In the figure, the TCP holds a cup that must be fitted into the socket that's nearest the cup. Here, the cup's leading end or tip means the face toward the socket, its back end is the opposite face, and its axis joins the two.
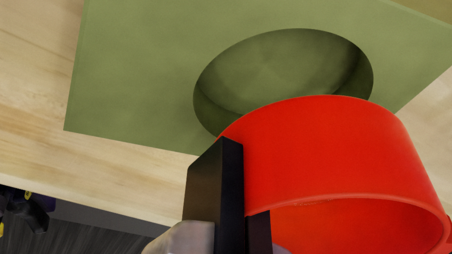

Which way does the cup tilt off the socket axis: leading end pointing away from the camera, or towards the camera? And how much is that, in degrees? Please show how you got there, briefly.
If it were straight, the cup would be seen about 58° from end-on
It's seen about 57° from end-on
Its back end leans 58 - 57 = 1° towards the camera, so its leading end points away from the camera
Answer: away, 1°
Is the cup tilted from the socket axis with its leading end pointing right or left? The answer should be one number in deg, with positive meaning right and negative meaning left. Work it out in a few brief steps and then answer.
Leading end at [303, 156]
30 mm back along its center line: [318, 236]
If it were straight, that would be at [320, 236]
The difference has a component of 2.0 px left
At about 3.23 px/mm, that's 2.0 / 3.23 = 0.6 mm
Its back end leans asin(0.6 / 30) = 1° that way, so its leading end points right
Answer: 1
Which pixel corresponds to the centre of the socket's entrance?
[281, 100]
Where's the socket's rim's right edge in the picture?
[373, 81]
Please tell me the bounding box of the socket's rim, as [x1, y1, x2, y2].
[192, 28, 373, 150]
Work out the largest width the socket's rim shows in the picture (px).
183 px
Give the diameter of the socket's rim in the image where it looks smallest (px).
118 px
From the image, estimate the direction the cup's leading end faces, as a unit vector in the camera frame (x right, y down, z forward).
[-0.02, -0.77, 0.63]
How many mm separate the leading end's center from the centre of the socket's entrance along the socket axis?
28.3 mm
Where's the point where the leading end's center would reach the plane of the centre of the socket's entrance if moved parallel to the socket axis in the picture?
[291, 98]
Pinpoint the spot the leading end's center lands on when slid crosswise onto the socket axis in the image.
[292, 157]
